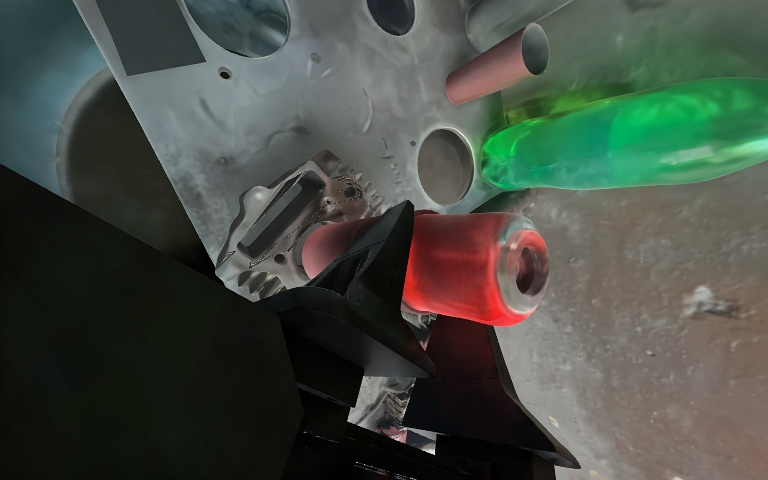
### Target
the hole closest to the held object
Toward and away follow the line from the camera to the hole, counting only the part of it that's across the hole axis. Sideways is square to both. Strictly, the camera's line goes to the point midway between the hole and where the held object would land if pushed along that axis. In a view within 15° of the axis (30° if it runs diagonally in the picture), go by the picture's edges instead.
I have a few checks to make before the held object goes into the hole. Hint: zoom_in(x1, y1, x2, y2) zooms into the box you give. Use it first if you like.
zoom_in(240, 100, 540, 400)
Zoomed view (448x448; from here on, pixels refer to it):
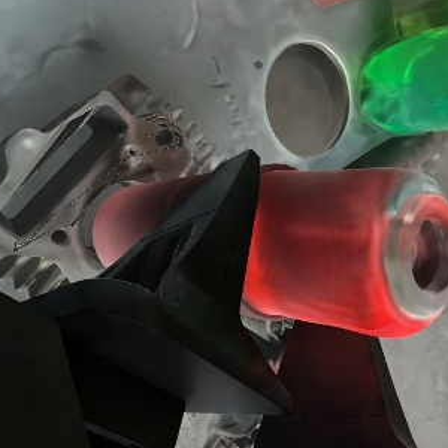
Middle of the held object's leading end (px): [139, 232]
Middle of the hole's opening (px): [131, 228]
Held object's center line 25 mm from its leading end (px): [164, 233]
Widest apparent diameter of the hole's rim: 95 px
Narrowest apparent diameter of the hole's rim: 88 px
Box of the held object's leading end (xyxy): [92, 185, 179, 279]
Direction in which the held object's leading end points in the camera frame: [-0.59, 0.02, 0.80]
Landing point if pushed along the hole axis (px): [132, 229]
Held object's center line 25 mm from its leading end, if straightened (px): [158, 242]
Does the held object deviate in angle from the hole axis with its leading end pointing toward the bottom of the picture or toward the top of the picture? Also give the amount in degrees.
9.9° down
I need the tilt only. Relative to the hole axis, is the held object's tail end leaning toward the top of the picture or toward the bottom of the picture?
Up
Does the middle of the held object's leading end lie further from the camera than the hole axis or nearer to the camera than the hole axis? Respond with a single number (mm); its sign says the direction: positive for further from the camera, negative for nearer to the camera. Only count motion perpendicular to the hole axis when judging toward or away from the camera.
0.5
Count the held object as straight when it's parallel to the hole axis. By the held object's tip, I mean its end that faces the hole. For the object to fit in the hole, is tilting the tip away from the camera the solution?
Yes
